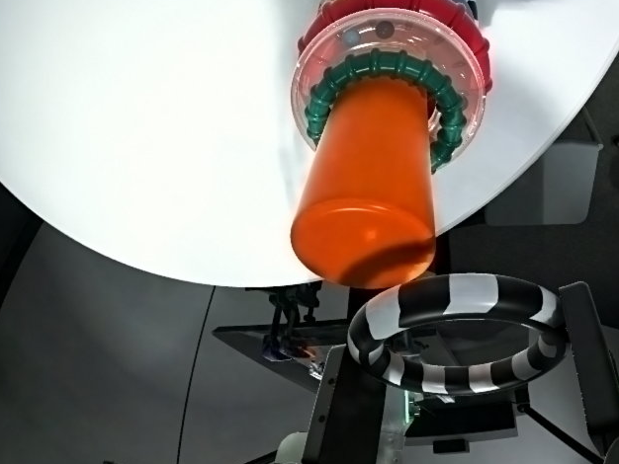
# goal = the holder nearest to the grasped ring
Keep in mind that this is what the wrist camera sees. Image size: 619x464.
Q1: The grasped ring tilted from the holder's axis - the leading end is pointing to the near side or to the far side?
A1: far side
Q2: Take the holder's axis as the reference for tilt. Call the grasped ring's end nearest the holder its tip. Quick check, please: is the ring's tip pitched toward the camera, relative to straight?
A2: No
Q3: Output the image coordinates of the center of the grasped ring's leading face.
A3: (460, 331)
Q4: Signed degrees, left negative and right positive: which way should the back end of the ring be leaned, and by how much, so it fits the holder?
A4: +2°
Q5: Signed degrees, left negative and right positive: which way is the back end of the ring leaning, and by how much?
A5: -2°
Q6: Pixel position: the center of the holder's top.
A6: (361, 256)
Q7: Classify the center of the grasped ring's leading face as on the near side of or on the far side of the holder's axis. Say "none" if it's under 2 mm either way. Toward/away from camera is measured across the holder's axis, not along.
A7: far side
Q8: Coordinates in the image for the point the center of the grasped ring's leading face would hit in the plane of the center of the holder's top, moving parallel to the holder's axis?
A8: (455, 280)
